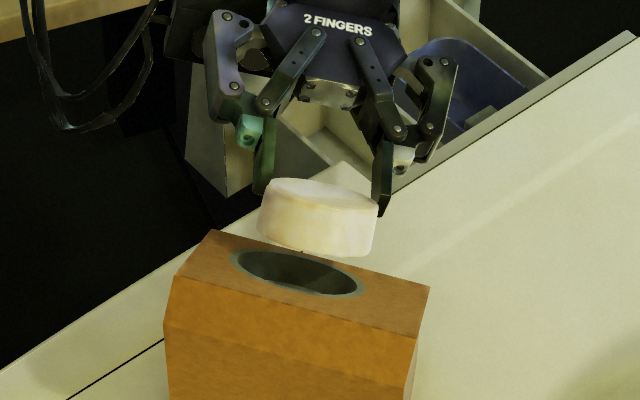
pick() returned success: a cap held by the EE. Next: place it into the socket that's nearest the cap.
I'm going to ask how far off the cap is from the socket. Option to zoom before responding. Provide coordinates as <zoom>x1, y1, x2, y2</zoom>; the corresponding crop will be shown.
<zoom>170, 40, 440, 310</zoom>
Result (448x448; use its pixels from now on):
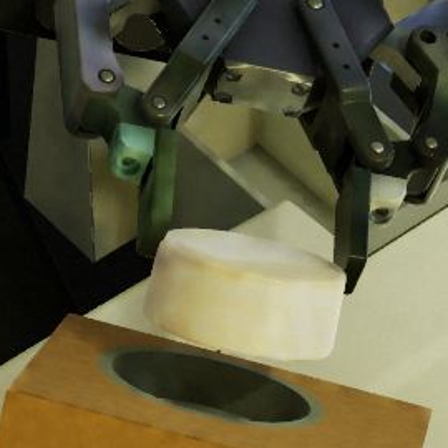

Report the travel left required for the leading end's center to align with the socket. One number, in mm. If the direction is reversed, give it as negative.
4

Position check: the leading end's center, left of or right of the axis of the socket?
right

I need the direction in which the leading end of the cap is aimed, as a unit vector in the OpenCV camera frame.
[-0.21, 0.96, 0.20]

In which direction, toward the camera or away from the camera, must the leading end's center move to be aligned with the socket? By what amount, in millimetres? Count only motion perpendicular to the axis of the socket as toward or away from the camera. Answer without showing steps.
3 mm toward

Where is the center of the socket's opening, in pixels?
(211, 385)

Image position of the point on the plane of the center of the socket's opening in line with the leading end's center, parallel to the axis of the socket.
(223, 386)

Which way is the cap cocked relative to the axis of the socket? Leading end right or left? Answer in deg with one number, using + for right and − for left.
1.2

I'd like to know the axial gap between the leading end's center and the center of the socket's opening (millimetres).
18

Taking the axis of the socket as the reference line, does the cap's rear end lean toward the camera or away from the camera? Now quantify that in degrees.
1.5 degrees away

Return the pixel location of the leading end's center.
(236, 333)

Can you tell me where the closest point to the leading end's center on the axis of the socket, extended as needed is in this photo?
(224, 332)
